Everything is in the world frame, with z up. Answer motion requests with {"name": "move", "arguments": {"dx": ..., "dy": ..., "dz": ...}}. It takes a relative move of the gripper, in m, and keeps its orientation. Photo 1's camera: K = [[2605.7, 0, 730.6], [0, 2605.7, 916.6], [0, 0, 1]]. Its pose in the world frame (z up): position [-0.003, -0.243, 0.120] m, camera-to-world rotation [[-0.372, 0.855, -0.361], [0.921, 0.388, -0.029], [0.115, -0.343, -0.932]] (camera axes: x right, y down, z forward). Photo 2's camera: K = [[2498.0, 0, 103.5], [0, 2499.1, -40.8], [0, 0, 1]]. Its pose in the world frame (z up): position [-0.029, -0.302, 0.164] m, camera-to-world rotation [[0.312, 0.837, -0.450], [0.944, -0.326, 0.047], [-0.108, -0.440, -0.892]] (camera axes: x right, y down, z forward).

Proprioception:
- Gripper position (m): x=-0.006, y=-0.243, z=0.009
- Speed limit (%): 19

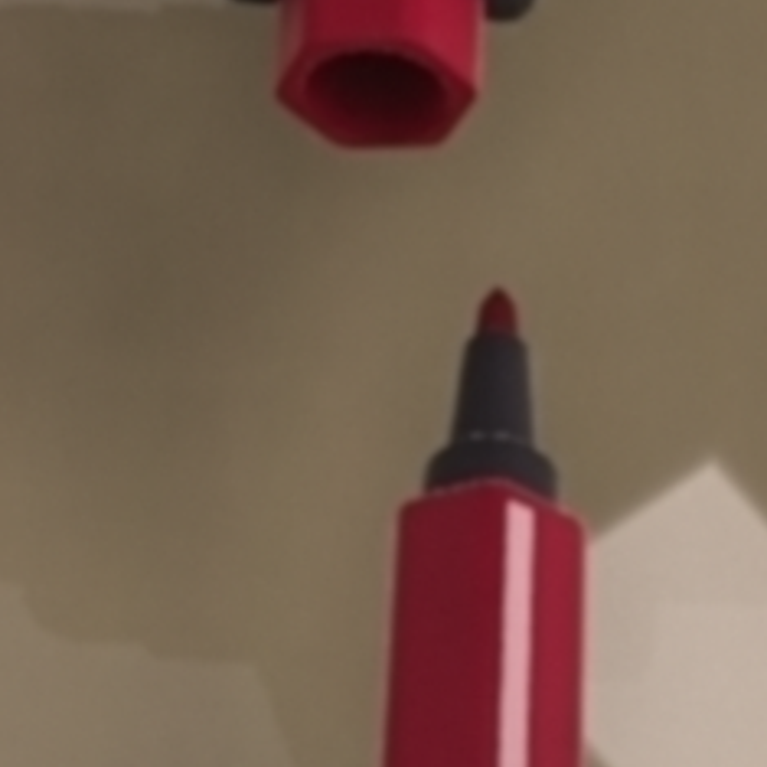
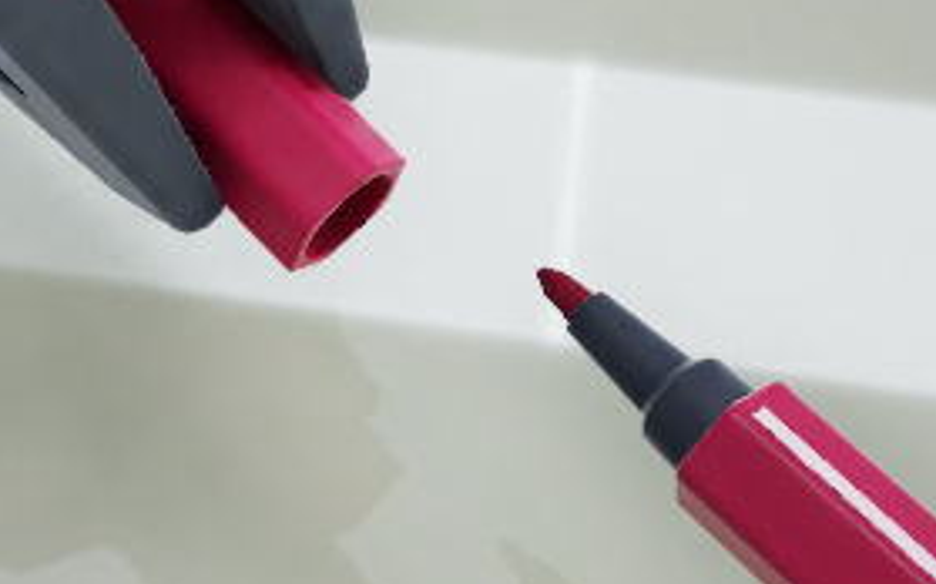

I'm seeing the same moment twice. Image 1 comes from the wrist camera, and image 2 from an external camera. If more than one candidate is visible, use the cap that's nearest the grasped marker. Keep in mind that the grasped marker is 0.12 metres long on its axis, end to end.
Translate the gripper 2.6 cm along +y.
{"name": "move", "arguments": {"dx": 0.000, "dy": 0.026, "dz": 0.000}}

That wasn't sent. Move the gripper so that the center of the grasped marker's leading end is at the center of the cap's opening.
{"name": "move", "arguments": {"dx": -0.008, "dy": -0.011, "dz": 0.001}}
